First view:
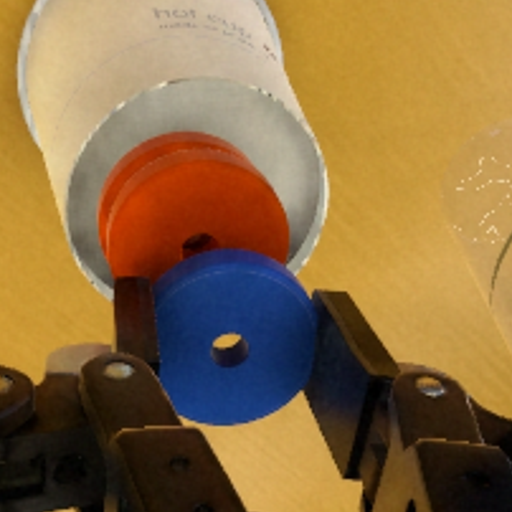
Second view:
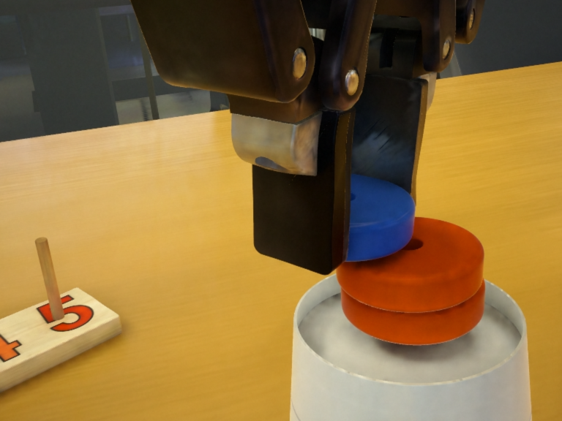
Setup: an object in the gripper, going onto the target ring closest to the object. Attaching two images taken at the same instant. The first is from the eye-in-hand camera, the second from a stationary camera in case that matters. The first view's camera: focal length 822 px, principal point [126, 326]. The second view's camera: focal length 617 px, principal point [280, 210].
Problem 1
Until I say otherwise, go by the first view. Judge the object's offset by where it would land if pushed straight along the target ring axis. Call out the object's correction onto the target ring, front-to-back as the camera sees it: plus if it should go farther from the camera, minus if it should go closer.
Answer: -17.5 mm
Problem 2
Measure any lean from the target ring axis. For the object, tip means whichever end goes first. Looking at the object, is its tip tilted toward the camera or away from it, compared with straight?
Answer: away
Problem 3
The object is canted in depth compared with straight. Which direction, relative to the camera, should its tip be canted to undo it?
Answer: Toward the camera
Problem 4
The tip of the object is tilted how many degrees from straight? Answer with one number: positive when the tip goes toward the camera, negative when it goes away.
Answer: -4.8°
